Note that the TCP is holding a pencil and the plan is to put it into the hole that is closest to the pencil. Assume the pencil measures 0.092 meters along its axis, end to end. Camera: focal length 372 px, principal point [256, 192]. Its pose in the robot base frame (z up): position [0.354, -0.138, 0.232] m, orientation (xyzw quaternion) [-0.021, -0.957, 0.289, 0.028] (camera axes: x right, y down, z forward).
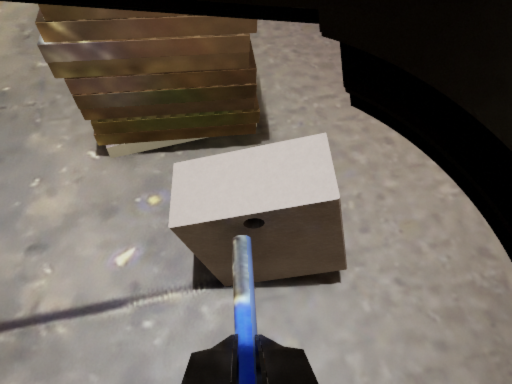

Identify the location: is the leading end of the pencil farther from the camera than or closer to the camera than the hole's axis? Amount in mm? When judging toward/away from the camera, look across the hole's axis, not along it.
farther, 5 mm
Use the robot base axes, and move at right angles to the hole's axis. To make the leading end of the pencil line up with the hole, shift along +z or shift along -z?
+z
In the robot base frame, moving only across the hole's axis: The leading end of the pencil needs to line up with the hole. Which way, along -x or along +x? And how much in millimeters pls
-x, 5 mm
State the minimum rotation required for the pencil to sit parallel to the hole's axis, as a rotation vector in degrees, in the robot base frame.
[-3, 0, -1]
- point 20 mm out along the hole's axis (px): [256, 267]
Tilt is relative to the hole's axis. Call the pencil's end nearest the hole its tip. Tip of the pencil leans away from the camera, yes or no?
Yes
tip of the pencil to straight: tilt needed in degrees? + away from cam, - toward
-3°
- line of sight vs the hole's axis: 61°
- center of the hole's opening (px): [253, 223]
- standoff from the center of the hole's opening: 5 mm
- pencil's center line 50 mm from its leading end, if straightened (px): [246, 367]
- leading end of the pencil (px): [241, 239]
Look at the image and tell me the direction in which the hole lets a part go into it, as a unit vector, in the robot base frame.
[0.00, -1.00, 0.00]
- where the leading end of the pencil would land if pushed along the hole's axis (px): [241, 229]
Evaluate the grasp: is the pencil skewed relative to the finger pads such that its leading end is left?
yes
